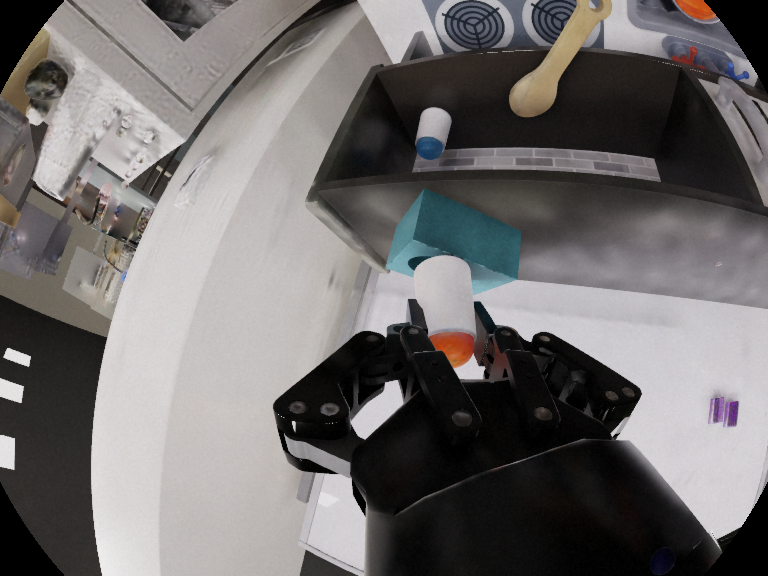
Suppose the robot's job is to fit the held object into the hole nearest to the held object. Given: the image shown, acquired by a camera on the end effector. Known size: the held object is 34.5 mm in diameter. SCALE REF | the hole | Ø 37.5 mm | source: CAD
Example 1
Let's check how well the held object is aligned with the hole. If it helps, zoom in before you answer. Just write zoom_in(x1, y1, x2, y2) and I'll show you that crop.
zoom_in(380, 200, 540, 360)
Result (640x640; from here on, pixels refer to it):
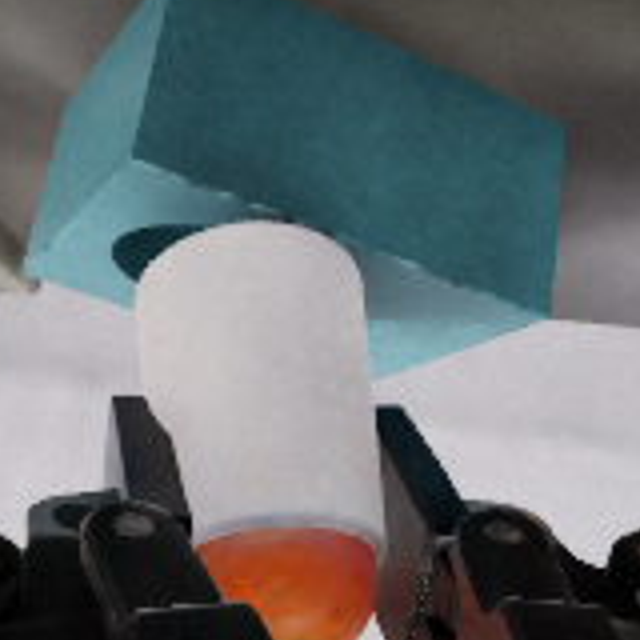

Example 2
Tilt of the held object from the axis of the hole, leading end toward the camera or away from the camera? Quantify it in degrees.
away, 17 degrees

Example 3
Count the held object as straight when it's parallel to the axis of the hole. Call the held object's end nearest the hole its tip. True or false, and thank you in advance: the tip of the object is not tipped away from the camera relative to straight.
False

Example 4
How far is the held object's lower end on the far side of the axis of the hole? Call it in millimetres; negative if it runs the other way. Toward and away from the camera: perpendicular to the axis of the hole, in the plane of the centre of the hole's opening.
-11.6

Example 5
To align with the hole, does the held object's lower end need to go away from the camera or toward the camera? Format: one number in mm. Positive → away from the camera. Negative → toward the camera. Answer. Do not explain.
+11.6

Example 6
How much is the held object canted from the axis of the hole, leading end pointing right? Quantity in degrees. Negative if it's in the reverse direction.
-14

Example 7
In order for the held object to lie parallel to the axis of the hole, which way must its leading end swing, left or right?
right

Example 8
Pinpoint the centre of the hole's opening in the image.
(223, 275)

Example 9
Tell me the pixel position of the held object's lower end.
(247, 289)

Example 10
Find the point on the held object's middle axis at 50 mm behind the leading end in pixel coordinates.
(275, 600)

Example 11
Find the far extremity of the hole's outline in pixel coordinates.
(216, 312)

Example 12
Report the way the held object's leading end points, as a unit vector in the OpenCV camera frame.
[0.03, -0.84, 0.55]

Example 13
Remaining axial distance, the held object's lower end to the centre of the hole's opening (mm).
5.9 mm

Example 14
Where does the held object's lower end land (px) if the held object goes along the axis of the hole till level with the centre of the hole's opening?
(254, 253)

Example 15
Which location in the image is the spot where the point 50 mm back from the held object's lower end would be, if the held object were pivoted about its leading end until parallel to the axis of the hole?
(179, 615)

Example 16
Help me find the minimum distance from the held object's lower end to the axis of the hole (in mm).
12.3 mm
